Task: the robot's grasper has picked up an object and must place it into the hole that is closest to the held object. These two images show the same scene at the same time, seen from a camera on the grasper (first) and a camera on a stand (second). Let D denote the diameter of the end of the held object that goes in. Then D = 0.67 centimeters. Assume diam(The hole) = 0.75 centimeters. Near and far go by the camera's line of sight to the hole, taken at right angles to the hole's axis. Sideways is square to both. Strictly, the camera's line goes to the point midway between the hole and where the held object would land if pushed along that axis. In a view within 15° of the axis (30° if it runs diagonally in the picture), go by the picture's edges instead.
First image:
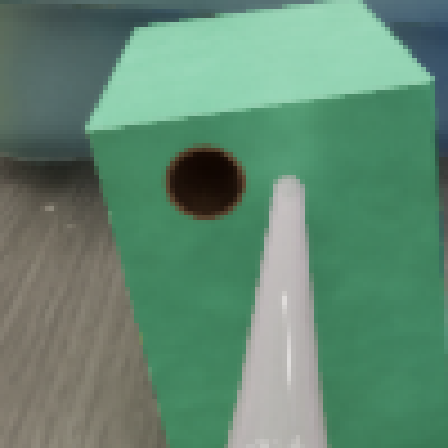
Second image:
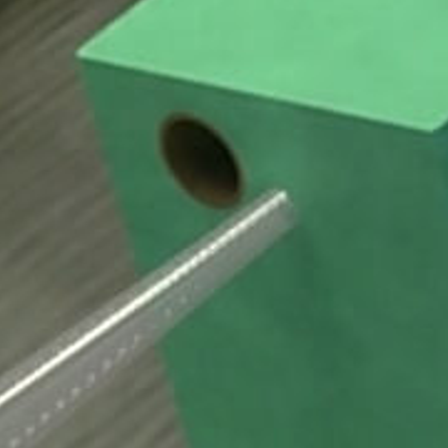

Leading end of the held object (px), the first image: (288, 188)
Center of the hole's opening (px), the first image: (205, 183)
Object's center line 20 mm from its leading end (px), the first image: (284, 294)
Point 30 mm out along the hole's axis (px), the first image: (198, 344)
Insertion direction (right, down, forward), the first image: [-0.14, -0.40, 0.90]
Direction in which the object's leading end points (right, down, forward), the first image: [-0.04, -0.46, 0.89]
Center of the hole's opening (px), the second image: (201, 161)
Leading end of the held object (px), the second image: (283, 205)
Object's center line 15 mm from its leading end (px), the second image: (144, 313)
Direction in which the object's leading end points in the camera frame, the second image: [0.70, -0.54, 0.47]
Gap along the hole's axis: 0.9 mm
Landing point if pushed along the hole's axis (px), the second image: (291, 199)
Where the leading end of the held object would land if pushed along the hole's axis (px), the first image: (287, 185)

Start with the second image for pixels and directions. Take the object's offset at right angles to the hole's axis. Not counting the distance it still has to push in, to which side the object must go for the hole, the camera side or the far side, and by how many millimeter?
To the far side, 5.9 mm.

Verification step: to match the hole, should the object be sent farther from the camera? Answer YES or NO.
YES

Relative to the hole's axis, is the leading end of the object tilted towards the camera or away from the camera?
Towards

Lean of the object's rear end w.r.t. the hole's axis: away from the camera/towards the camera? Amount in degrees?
7° away
